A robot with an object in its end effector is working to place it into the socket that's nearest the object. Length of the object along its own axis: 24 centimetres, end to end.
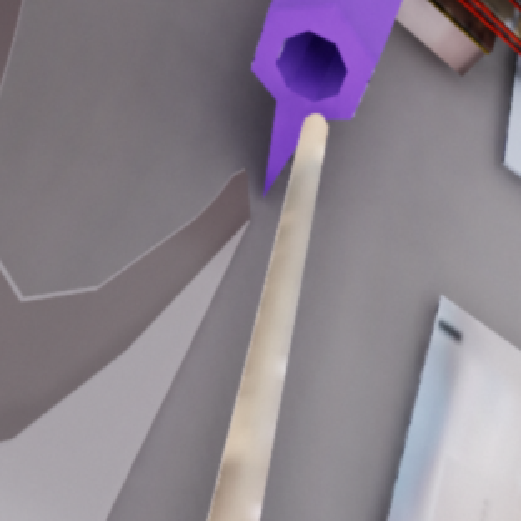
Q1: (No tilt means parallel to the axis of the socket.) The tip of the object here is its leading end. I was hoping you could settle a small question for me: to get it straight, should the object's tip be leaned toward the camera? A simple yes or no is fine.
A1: Yes
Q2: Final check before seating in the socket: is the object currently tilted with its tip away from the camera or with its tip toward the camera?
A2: It is tilted with its tip 2.7° away from the camera.
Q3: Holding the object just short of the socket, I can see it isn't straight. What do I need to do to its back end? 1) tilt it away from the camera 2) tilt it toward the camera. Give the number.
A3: 1
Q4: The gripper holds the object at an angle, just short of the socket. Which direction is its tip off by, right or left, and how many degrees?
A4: Left, 7.9 degrees
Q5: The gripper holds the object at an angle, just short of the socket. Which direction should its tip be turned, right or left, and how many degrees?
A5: Right, 7.9 degrees
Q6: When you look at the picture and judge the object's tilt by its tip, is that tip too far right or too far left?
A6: The tip is too far left.
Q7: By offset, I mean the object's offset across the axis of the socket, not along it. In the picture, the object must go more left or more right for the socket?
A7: More left
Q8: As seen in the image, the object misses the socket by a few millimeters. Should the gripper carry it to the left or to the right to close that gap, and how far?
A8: To the left, 3.1 mm
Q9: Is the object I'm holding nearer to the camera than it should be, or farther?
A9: It's farther than it should be.
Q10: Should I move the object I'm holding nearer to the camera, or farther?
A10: I should move it nearer.
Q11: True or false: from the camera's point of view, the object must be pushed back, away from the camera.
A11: False
